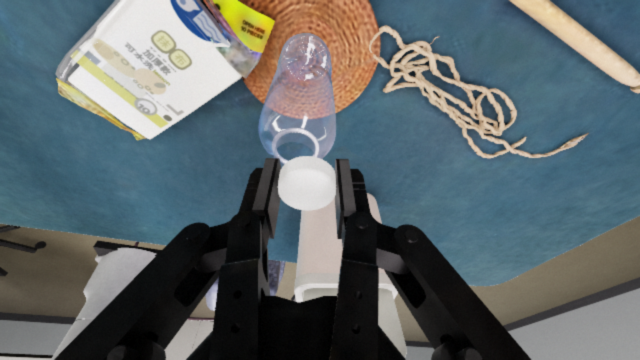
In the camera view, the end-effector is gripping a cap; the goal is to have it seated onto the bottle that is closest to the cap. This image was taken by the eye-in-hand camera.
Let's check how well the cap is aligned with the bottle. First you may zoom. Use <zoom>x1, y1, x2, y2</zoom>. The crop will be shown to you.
<zoom>230, 90, 390, 250</zoom>
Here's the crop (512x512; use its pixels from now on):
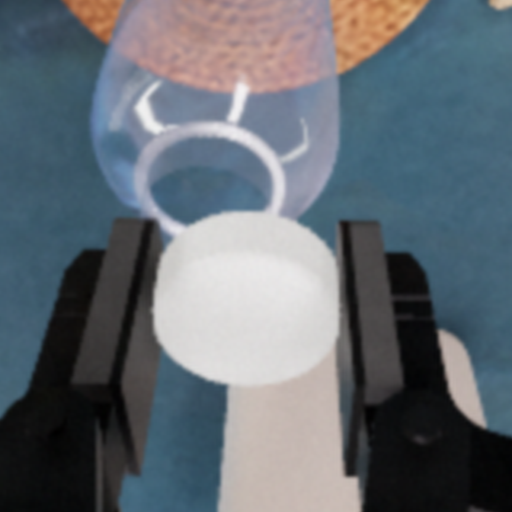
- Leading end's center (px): (249, 282)
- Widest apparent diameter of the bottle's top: 156 px
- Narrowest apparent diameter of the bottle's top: 122 px
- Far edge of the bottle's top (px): (207, 245)
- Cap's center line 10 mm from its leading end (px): (246, 323)
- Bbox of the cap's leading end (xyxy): [157, 210, 340, 344]
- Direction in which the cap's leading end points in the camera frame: [0.00, -0.68, 0.73]
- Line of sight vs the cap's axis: 43 degrees
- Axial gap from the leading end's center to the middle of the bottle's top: 28 mm
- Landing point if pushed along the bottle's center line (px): (253, 181)
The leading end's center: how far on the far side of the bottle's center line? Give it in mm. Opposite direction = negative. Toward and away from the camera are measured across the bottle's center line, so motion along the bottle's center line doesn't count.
-3
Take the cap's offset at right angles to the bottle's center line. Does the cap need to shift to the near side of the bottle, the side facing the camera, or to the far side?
far
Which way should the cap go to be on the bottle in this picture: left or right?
left
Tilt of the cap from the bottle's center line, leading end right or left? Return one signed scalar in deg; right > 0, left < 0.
0
